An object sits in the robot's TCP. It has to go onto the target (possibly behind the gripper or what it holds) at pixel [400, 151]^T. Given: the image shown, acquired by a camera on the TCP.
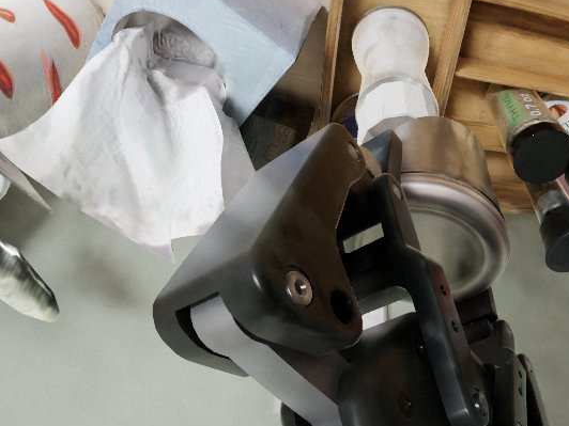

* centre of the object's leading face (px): (434, 160)
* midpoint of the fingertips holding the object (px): (420, 202)
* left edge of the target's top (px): (358, 157)
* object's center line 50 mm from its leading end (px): (423, 236)
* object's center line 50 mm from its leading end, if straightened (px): (449, 236)
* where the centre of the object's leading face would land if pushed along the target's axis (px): (431, 147)
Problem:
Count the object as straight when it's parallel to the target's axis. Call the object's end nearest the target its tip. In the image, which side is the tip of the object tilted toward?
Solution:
Right
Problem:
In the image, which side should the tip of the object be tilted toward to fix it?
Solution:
Left
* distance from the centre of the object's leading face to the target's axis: 1.51 cm
